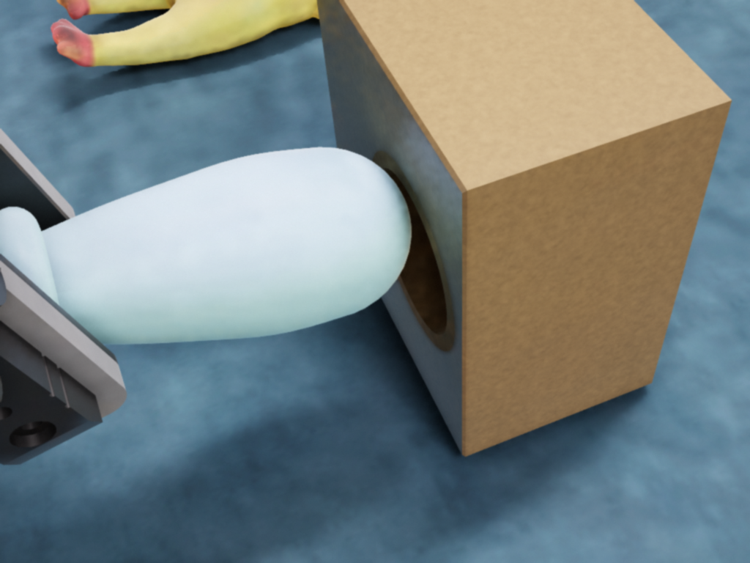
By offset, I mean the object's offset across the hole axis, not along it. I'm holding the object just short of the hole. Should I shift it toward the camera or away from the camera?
I should shift it away from the camera.

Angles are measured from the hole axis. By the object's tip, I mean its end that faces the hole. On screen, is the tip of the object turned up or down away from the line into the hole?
down

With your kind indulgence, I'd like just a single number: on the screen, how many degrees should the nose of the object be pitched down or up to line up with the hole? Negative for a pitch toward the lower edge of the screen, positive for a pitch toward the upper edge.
+6°

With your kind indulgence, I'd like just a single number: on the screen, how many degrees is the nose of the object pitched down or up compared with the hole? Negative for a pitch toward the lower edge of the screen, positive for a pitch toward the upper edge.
-6°

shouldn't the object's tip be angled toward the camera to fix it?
yes

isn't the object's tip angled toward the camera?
no

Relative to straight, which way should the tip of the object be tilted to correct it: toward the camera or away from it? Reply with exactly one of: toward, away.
toward

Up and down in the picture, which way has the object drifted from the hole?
Up
